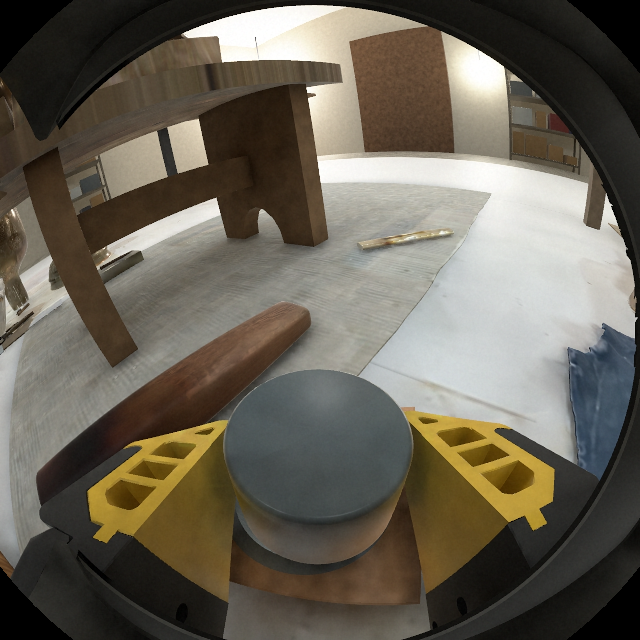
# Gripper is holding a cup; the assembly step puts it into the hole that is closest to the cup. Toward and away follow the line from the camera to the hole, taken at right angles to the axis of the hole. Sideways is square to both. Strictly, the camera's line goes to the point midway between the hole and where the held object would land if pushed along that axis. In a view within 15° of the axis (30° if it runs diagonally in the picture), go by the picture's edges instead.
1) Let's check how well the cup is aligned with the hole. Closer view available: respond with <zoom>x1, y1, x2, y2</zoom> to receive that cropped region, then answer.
<zoom>170, 300, 510, 640</zoom>
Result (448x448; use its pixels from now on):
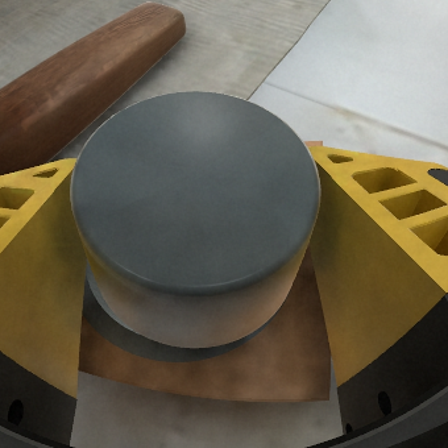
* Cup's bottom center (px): (194, 251)
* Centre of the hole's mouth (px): (176, 247)
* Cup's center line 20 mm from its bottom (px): (195, 223)
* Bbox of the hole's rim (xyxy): [84, 169, 276, 340]
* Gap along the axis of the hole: 5 mm
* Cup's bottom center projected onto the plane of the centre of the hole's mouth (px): (196, 256)
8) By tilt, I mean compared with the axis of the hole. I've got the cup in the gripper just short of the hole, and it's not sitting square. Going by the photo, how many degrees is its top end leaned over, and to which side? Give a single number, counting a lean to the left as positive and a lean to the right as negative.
-9°
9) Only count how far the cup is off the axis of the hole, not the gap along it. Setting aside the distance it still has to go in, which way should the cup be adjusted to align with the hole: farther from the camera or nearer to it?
Farther
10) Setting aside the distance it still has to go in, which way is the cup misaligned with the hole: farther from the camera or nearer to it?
Nearer
